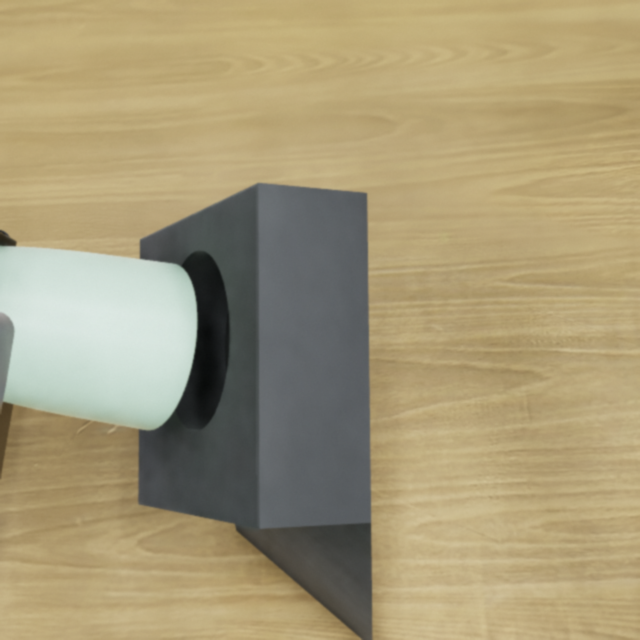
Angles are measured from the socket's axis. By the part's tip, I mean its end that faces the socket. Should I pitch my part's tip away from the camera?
No.
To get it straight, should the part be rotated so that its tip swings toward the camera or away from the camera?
Toward the camera
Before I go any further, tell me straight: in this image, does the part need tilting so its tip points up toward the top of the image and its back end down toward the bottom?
Yes
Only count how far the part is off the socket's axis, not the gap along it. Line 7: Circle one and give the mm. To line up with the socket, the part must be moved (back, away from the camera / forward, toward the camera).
Forward, toward the camera, 24.6 mm
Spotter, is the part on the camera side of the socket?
No
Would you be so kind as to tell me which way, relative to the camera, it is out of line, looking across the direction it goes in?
Away from the camera
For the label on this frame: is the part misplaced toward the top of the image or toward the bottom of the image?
Bottom
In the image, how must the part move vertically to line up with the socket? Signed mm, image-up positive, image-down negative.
+3.1 mm
